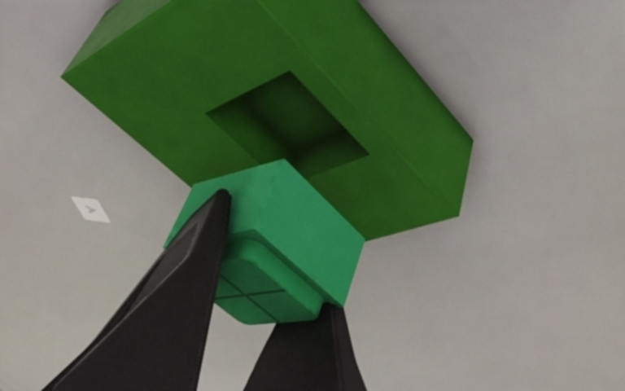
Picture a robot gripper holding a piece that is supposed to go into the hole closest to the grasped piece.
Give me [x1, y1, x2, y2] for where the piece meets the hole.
[120, 0, 500, 380]
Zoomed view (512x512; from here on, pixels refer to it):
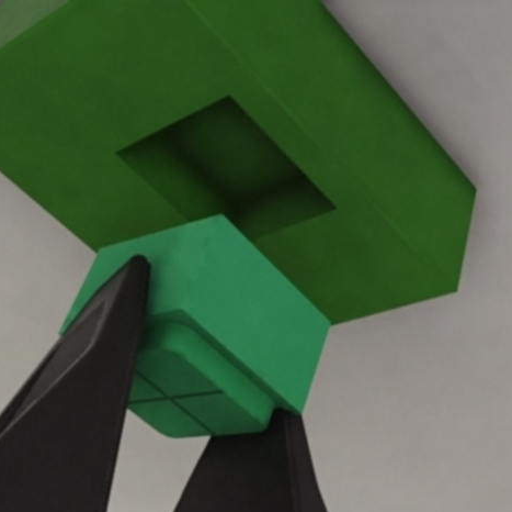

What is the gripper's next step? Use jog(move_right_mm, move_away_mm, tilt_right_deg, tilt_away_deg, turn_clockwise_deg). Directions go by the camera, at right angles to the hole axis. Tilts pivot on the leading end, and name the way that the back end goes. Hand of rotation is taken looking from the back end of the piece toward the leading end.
jog(-5.6, 11.3, 1, -4, -3)

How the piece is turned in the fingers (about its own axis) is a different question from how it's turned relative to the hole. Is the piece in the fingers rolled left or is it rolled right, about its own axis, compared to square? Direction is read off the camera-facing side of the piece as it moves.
Right

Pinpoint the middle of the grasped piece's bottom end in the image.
(214, 285)

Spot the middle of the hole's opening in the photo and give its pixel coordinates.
(224, 180)

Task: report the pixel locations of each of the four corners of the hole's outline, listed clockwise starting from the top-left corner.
(114, 152), (229, 94), (337, 208), (220, 251)

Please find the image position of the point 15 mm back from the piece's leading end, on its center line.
(186, 353)

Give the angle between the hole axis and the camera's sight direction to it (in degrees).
50°

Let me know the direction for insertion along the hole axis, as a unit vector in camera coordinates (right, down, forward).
[0.26, -0.76, 0.59]

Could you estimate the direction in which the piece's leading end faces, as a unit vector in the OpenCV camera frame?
[0.30, -0.79, 0.54]

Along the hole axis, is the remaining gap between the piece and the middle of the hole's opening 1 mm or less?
No

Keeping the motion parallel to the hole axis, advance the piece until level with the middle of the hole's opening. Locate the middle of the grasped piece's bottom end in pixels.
(262, 156)

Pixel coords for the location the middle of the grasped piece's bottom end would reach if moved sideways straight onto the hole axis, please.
(174, 305)
